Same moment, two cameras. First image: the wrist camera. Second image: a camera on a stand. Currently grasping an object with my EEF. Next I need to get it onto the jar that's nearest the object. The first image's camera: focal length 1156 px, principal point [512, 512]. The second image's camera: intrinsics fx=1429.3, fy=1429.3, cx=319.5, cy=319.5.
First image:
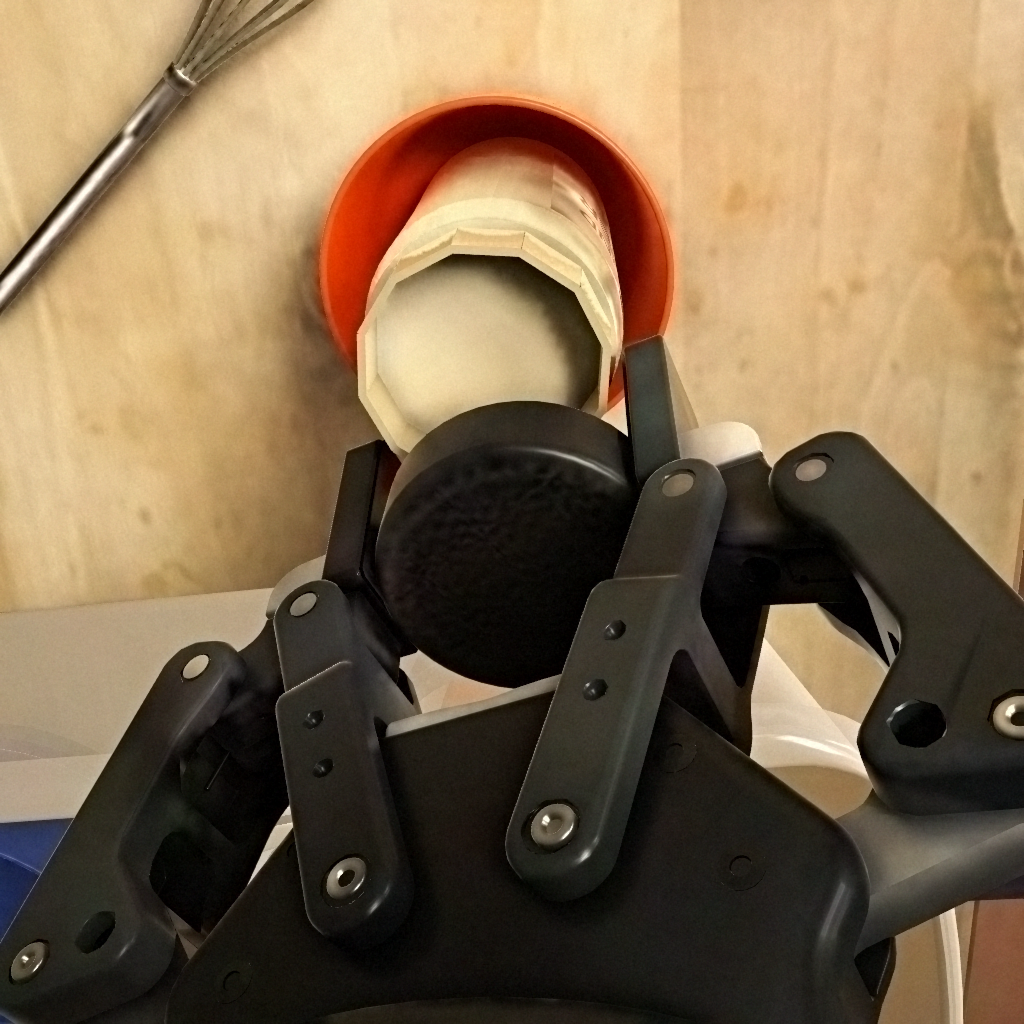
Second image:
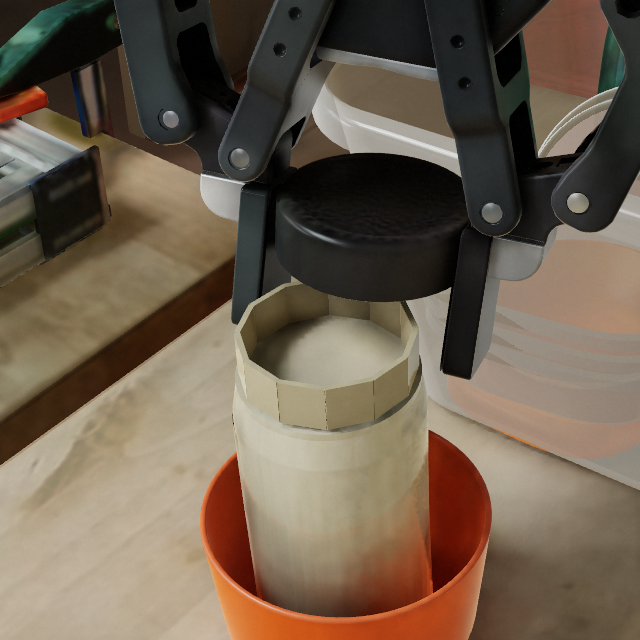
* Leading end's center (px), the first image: [528, 525]
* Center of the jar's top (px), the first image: [483, 372]
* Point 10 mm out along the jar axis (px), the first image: [478, 394]
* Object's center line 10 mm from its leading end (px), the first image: [525, 560]
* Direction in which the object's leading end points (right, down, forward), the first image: [0.06, -0.56, 0.83]
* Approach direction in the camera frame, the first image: [0.06, -0.45, 0.89]
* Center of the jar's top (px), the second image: [326, 329]
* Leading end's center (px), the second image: [374, 251]
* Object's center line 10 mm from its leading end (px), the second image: [377, 215]
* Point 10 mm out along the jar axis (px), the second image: [324, 295]
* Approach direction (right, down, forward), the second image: [0.05, 0.79, 0.61]
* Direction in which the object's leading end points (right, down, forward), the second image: [-0.04, 0.85, 0.53]
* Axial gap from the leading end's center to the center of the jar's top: 5.1 mm
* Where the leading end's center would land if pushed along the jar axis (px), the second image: [375, 268]
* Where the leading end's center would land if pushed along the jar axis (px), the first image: [529, 512]
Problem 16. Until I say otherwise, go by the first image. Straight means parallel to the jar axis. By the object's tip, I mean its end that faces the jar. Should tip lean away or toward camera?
away
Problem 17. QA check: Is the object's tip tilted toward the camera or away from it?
The tip is tilted 7° toward the camera.
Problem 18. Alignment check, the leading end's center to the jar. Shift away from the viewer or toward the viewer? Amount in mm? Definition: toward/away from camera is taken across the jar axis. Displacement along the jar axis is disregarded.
Toward, 24.2 mm
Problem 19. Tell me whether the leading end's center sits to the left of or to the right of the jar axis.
Right
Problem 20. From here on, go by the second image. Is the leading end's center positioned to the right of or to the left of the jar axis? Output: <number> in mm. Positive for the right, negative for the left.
12.3
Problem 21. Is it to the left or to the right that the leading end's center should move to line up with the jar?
Left
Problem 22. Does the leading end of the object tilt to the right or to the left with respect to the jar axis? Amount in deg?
Left, 5 degrees
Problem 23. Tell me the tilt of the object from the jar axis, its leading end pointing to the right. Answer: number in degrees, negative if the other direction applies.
-5
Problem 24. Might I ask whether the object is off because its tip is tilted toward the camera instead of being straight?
Yes
